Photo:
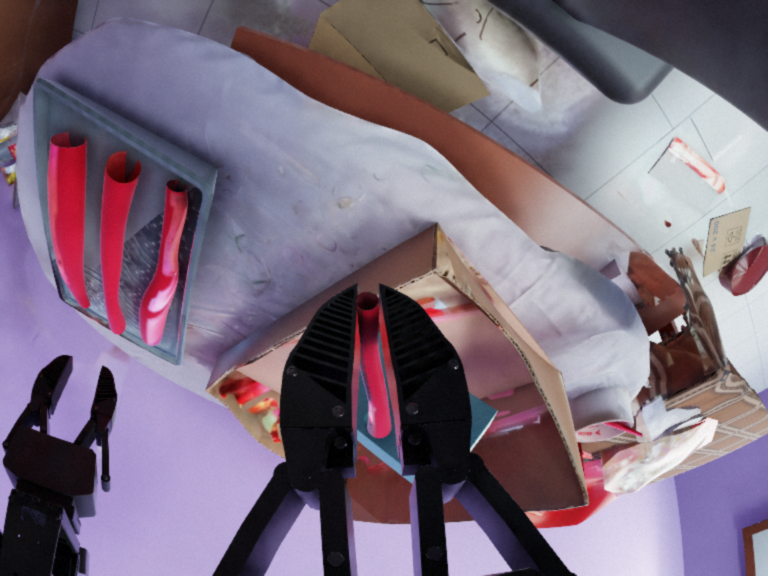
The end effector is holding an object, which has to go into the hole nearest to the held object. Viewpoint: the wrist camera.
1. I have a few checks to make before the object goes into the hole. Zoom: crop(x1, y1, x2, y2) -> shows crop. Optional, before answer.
crop(330, 390, 440, 500)
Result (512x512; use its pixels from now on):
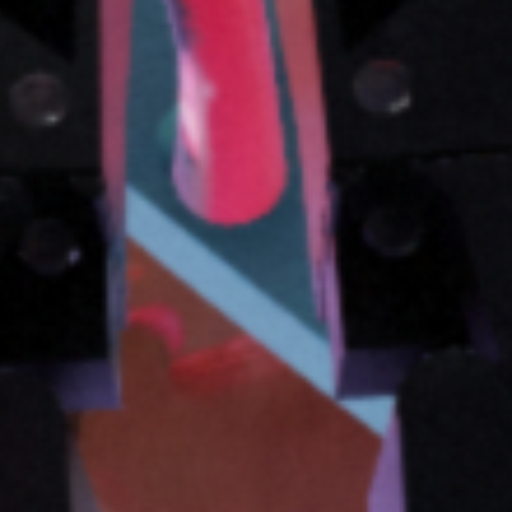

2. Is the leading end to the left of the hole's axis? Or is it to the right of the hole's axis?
right

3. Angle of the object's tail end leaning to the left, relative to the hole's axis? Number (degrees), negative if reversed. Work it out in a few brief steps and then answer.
Leading end at (229, 173)
50 mm back along its center line: (212, 29)
If it were straight, that would be at (209, 27)
The difference has a component of 2.8 px to the right
At about 8.25 px/mm, that's 2.8 / 8.25 = 0.3 mm
Its tail end leans asin(0.3 / 50) = 0° that way
=> 0

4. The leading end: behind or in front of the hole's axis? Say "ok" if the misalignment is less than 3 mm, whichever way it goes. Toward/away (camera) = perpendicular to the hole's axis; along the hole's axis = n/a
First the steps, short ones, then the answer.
Leading end at (229, 173), hole at (215, 143)
Gap along the axis ≈ 10.7 mm
Pushed straight in, it lands at (233, 197)
Its miss has a component of 56.6 px toward the viewer
Scale that way ≈ 5.97 px/mm
Offset = 56.6 / 5.97 = 9.5 mm
=> in front

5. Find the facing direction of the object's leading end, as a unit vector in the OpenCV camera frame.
[0.03, 0.67, 0.74]

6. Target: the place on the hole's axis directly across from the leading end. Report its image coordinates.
(211, 116)
